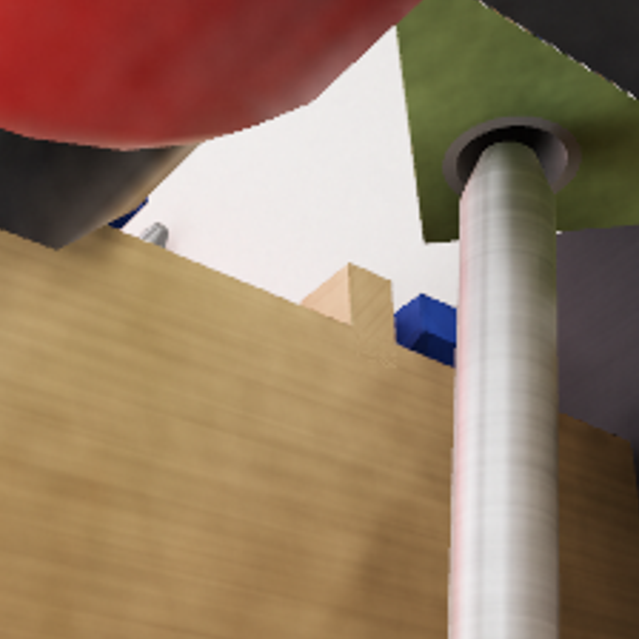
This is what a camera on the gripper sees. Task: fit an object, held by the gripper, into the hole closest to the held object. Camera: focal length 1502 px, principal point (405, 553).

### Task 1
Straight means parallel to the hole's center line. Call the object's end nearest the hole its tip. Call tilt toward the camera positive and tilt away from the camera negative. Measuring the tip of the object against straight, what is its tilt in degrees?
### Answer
-4°

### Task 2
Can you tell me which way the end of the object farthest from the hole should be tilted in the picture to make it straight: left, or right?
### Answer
Right

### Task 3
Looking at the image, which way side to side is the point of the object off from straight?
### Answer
Right

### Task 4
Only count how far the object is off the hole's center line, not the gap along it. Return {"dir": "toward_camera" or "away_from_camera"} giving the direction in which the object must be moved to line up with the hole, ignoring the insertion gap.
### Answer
{"dir": "away_from_camera"}

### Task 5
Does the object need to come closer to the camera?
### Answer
No.

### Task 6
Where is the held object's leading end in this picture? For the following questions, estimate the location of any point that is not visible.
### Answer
(508, 159)

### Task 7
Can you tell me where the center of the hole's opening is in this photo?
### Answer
(511, 163)

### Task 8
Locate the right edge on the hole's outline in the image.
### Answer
(567, 156)

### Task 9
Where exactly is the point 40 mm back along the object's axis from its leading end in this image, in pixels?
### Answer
(504, 576)

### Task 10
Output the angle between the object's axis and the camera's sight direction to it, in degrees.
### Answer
47°

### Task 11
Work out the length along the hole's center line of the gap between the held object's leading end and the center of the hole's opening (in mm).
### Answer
2.7 mm

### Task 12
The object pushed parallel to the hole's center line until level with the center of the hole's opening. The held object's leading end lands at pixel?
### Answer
(505, 134)

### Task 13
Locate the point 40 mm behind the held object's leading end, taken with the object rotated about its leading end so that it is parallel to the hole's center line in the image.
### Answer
(549, 588)
